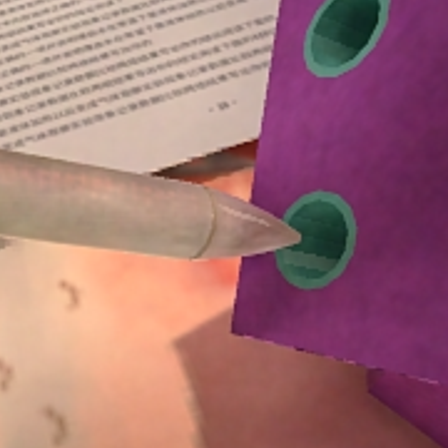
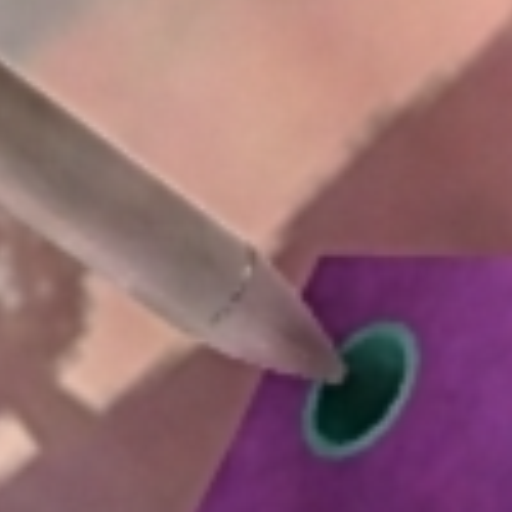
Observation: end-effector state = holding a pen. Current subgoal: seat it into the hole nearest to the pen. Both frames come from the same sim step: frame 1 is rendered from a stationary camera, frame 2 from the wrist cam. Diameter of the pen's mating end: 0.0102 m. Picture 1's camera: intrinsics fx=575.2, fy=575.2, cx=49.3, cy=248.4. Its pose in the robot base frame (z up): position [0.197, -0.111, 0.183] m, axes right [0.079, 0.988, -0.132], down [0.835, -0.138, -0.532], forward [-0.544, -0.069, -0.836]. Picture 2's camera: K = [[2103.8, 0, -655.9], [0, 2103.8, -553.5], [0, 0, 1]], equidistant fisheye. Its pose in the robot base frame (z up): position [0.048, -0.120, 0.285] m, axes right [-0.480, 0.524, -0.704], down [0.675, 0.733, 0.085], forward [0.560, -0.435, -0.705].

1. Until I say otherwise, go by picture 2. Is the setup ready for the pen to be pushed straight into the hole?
No. Tilt the pen's tail end 4° nearer to the camera, pivoting on its leading end. Then push it straight in.
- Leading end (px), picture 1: (297, 238)
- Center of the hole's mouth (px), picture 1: (312, 239)
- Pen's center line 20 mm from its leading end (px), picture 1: (176, 219)
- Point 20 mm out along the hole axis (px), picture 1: (199, 214)
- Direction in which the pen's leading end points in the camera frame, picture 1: [0.93, 0.11, 0.34]
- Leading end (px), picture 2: (341, 376)
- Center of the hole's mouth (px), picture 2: (359, 389)
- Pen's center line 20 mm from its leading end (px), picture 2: (194, 273)
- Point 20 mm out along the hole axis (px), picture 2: (217, 296)
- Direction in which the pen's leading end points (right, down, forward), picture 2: [0.80, 0.60, -0.07]
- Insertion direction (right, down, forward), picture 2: [0.82, 0.58, 0.00]
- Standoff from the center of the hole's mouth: 2.6 mm
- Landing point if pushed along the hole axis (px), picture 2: (359, 388)
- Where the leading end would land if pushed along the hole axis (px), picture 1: (311, 241)
